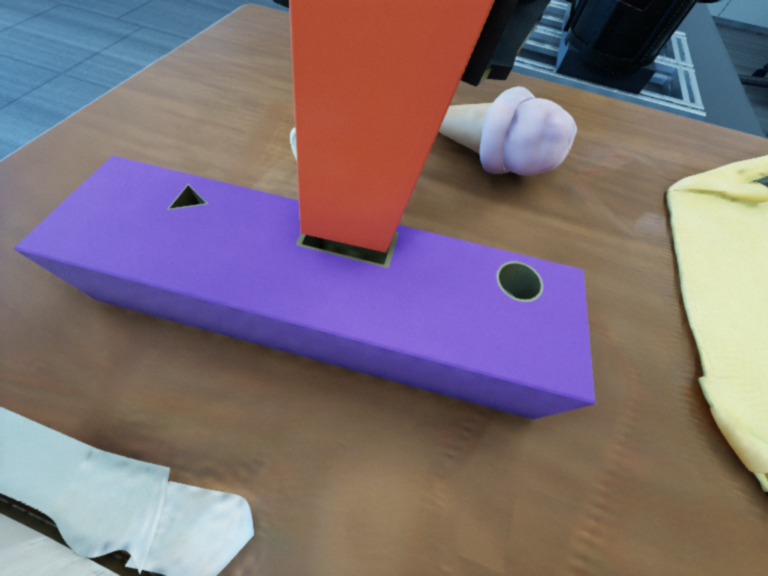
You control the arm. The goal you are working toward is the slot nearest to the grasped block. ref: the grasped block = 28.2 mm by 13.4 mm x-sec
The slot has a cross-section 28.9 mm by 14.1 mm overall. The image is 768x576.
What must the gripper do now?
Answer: Tilt the grasped block's back end 8 degrees to the left and 5 degrees further from the camera, pivoting on its lower end. Turn it 8 degrees clockwise, as seen from its back end. Then guide it straight in.
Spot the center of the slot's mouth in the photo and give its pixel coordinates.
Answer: (348,238)
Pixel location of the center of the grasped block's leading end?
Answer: (347,227)
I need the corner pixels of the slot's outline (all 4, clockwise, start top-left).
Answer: (315,214), (393,233), (384,264), (301,244)
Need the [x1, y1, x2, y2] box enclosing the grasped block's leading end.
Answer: [299, 201, 391, 253]
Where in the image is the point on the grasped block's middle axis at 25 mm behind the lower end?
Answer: (358,171)
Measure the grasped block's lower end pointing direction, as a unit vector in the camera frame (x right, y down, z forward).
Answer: [-0.21, 0.41, 0.89]
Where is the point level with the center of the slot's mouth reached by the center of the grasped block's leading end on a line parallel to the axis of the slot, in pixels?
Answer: (348,237)
